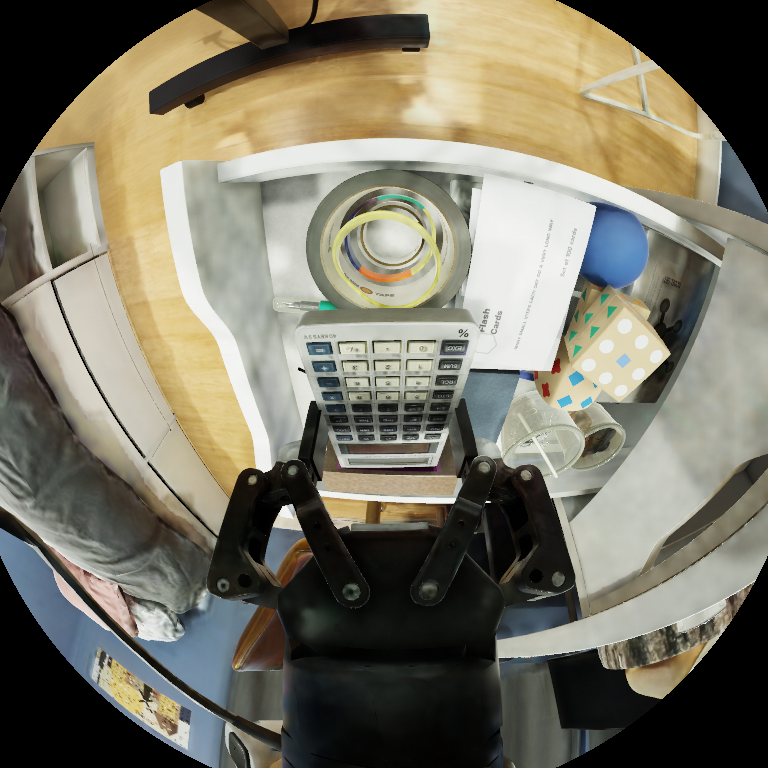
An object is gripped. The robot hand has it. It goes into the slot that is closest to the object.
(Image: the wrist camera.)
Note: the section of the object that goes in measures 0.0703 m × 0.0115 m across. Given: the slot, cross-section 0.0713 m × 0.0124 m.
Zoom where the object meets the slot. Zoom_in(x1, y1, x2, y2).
zoom_in(240, 190, 560, 510)
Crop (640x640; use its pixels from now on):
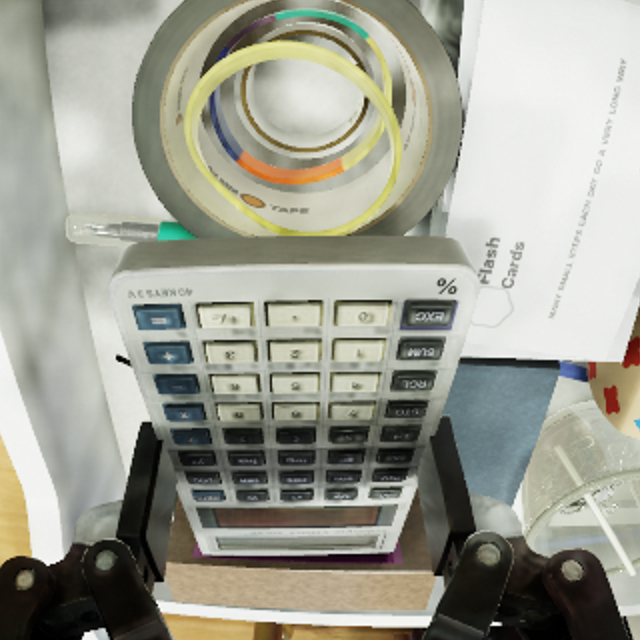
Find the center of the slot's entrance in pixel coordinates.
(298, 547)
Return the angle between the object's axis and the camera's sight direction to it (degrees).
23
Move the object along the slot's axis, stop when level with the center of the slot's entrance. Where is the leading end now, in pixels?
(297, 547)
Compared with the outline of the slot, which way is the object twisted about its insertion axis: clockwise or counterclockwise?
It's twisted counterclockwise.
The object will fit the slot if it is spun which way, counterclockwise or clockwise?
clockwise
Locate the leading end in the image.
(297, 541)
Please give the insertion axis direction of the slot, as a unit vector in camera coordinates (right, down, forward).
[0.01, 0.79, 0.61]
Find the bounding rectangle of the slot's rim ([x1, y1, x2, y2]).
[201, 530, 393, 563]
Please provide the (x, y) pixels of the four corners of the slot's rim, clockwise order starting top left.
(206, 530), (391, 536), (393, 563), (201, 556)
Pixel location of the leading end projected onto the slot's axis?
(298, 542)
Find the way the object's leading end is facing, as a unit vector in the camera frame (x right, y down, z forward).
[0.02, 0.61, 0.79]
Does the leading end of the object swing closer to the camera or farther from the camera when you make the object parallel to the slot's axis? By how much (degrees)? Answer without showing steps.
15 deg closer
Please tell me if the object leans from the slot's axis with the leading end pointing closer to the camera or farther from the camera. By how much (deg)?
15 deg farther
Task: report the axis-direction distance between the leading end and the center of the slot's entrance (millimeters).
3.7
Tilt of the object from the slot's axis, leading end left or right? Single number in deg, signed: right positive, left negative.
0
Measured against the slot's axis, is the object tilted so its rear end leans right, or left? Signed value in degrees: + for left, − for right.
0
